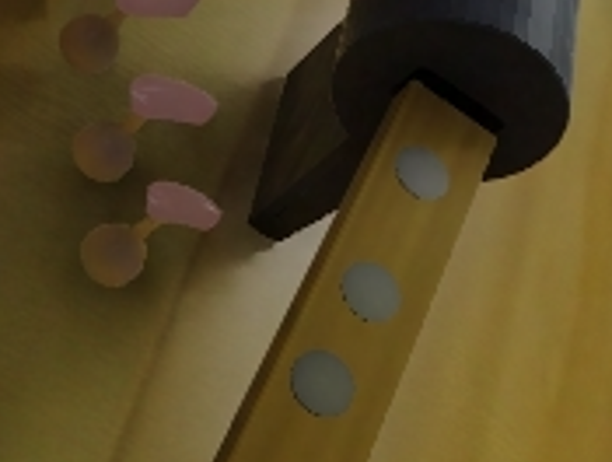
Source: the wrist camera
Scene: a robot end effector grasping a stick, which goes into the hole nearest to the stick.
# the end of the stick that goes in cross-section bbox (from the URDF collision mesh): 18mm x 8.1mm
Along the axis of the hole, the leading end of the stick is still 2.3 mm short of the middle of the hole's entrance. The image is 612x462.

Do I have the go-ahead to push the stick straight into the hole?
Not yet. Tilt the stick's rear end 11° right and 4° away from the camera, pivoting on its leading end. Roll it 9° clockwise, as seen from its rear end. Then slide it straight in.
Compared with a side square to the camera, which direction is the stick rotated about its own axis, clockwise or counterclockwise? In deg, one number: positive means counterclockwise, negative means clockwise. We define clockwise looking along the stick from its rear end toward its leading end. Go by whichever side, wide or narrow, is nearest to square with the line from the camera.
-15
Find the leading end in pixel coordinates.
x=445, y=118
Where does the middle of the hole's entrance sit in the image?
x=448, y=107
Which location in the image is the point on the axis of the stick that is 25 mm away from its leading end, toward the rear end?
x=398, y=223
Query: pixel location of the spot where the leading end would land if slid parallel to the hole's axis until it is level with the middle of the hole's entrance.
x=447, y=108
